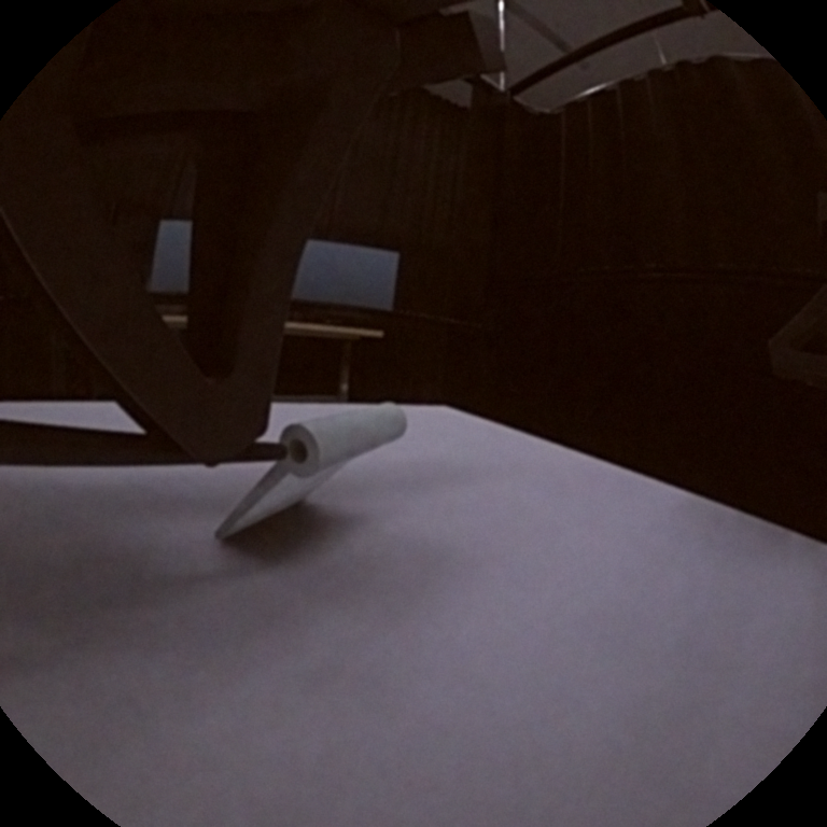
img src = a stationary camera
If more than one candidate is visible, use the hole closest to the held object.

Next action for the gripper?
Tilt the held object's back end 12 deg down in the image, pivoting on its leading end. Shift the held object 0.7 mm down in the image. Then guide it straight in.
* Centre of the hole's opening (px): [298, 451]
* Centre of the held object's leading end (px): [285, 451]
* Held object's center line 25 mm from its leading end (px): [187, 450]
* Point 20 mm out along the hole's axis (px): [231, 472]
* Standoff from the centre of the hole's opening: 4.0 mm
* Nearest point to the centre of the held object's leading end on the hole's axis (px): [286, 455]
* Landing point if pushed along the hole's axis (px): [297, 448]
